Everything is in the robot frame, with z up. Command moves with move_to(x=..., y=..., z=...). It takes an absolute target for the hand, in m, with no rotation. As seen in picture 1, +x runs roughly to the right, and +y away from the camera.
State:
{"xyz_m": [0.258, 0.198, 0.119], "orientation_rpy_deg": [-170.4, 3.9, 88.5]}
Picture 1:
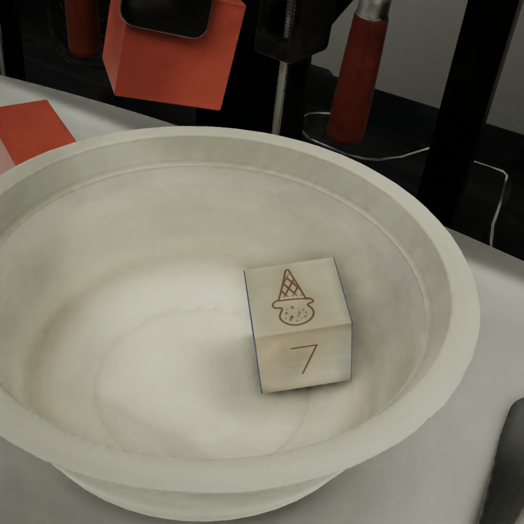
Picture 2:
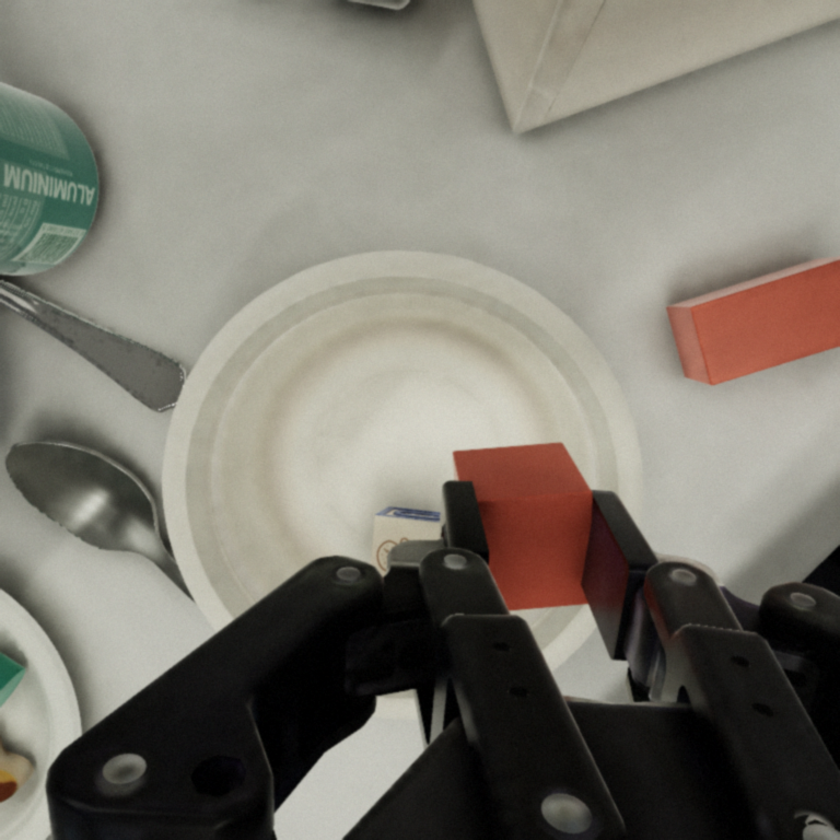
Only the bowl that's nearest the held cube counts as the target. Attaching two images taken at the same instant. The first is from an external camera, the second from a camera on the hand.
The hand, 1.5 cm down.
move_to(x=0.258, y=0.198, z=0.104)
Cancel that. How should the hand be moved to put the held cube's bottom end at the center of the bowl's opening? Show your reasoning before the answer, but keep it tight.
Now at [0.258, 0.198, 0.119]
Move by [0.012, -0.031, -0.038]
x: 0.258 + 0.012 = 0.270
y: 0.198 - 0.031 = 0.167
z: 0.119 - 0.038 = 0.081
=> move_to(x=0.270, y=0.167, z=0.081)
